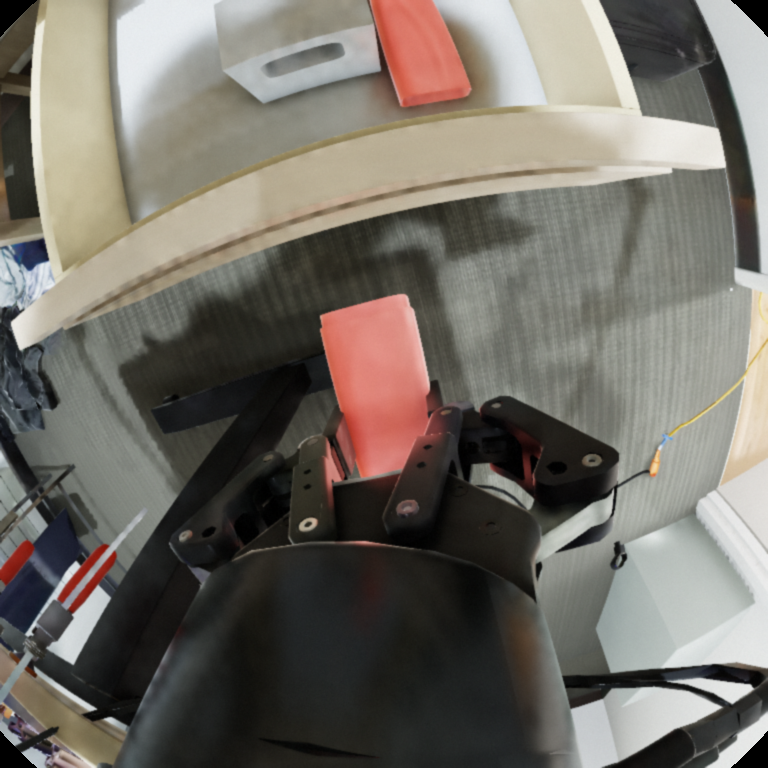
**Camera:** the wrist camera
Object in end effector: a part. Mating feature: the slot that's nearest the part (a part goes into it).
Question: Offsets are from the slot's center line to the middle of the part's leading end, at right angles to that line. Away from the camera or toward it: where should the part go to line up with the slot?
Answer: Away from it

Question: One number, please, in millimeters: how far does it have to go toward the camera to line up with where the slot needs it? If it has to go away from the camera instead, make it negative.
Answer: -24.8 mm

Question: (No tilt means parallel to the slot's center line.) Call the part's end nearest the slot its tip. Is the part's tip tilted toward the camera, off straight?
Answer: No.
